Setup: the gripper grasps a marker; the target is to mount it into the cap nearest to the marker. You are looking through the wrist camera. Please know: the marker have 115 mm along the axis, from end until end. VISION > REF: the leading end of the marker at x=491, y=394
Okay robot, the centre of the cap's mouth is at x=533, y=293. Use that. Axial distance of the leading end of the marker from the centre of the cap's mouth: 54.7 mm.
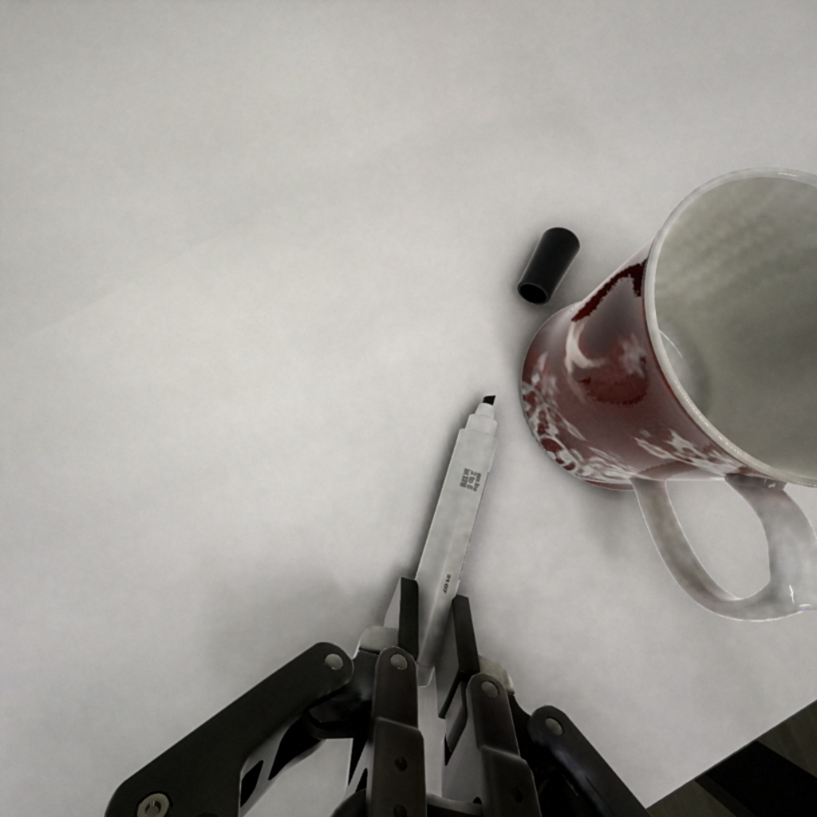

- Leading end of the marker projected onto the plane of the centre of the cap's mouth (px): x=545, y=296
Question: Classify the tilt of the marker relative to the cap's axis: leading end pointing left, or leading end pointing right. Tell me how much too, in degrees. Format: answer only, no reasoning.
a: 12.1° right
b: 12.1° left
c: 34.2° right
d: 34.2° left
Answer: b
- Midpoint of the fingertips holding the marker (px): x=425, y=608
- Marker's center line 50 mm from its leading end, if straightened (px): x=436, y=495
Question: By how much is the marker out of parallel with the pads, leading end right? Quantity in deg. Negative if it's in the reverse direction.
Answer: 1.3
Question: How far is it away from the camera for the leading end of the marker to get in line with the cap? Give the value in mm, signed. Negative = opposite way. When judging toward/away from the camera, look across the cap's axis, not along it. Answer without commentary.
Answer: 2.4
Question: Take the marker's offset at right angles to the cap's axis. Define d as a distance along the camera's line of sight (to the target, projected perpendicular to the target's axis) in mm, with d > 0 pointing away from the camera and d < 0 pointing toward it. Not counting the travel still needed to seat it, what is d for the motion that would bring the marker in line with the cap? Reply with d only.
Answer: 2.4
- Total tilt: 12.1°
